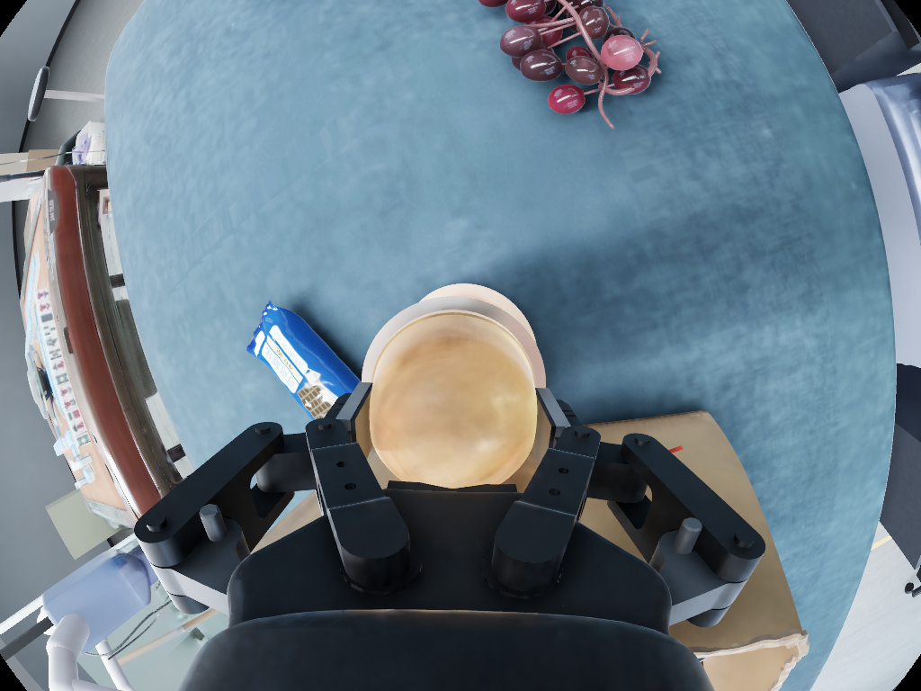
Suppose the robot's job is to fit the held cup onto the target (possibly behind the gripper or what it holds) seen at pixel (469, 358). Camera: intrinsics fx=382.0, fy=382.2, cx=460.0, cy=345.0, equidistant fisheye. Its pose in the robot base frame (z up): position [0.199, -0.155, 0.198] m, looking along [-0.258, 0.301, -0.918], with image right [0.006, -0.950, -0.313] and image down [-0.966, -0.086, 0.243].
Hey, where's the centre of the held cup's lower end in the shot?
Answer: (457, 392)

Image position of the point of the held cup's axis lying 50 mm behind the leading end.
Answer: (458, 446)

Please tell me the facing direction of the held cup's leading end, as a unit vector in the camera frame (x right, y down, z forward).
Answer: [-0.01, -0.26, 0.96]

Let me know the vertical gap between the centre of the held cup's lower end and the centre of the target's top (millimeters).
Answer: 54 mm

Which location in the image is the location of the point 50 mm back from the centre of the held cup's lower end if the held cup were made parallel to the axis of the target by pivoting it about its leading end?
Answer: (412, 441)

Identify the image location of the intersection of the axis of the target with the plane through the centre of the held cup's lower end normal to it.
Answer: (436, 389)

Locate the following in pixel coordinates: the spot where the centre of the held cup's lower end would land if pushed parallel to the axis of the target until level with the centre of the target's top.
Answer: (486, 360)

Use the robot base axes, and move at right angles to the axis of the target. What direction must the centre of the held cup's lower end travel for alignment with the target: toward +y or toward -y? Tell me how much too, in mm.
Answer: +y, 11 mm

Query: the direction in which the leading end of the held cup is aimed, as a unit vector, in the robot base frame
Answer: [0.01, 0.32, -0.95]

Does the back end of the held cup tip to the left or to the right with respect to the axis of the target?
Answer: right

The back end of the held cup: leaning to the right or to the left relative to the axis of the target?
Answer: right

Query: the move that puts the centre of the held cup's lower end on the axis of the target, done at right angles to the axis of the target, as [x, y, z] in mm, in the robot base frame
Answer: [0.3, 10.7, 0.0]

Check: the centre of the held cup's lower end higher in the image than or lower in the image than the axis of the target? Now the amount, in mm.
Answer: 0 mm
